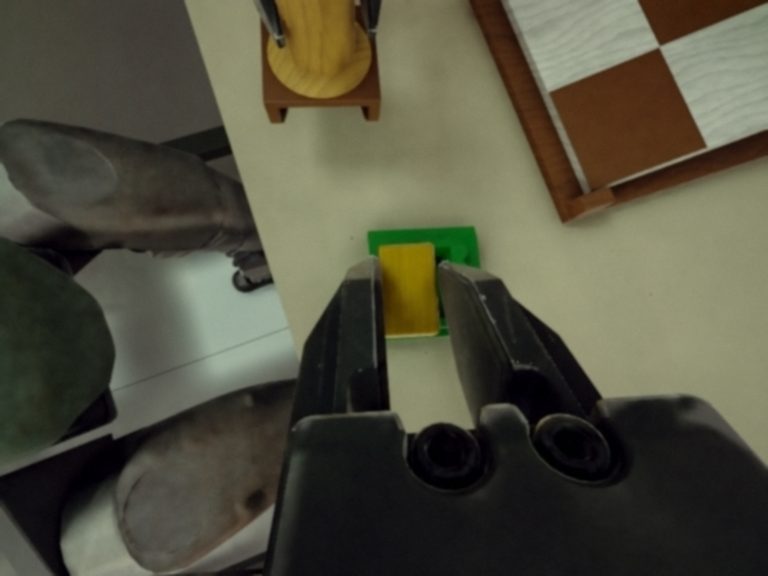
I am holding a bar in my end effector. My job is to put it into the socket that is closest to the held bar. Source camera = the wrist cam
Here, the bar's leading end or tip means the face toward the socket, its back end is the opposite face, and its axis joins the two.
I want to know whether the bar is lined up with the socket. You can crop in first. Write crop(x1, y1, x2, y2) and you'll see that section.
crop(290, 190, 480, 380)
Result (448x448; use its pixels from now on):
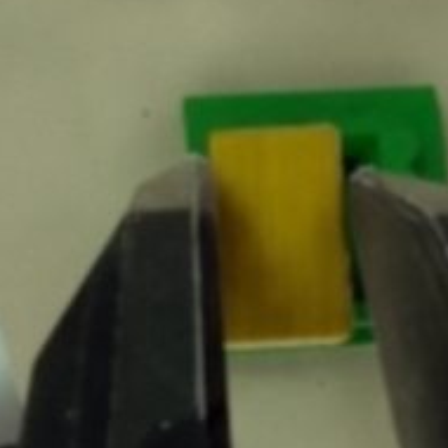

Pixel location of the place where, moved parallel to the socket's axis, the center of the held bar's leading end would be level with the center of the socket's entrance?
x=255, y=267

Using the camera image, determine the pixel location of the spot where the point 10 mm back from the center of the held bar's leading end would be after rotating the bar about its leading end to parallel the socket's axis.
x=284, y=238

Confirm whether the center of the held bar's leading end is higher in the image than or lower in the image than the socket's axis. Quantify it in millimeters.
lower, 8.1 mm

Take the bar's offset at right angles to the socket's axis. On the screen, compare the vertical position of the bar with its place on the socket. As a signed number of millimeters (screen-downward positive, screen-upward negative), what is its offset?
+8.1 mm

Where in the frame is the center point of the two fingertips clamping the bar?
x=274, y=197

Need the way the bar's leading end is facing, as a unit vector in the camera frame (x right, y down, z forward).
[0.01, 0.17, 0.99]

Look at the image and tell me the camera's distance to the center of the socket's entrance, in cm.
14.3 cm

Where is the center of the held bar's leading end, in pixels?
x=273, y=249

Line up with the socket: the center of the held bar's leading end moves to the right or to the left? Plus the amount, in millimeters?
right, 12.7 mm

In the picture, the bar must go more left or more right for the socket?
More right

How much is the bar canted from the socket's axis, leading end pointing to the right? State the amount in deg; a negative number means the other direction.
4.9

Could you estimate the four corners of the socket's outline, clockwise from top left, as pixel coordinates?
x=272, y=137, x=379, y=132, x=396, y=300, x=286, y=307

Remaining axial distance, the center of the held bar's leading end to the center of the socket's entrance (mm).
21.0 mm

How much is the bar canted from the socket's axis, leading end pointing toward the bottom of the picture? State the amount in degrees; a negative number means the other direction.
0.7

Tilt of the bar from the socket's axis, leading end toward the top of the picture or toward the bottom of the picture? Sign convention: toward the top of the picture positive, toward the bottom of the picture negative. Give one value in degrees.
-0.7

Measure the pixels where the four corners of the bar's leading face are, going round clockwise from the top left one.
x=209, y=159, x=325, y=152, x=340, y=343, x=219, y=350

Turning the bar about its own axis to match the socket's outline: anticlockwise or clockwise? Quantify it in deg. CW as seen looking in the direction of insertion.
anticlockwise, 1.0 deg

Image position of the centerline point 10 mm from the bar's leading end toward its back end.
x=277, y=237

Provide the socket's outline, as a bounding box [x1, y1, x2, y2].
[272, 132, 396, 307]

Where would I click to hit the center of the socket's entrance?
x=333, y=218

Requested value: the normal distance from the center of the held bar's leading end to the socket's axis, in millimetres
15.1 mm
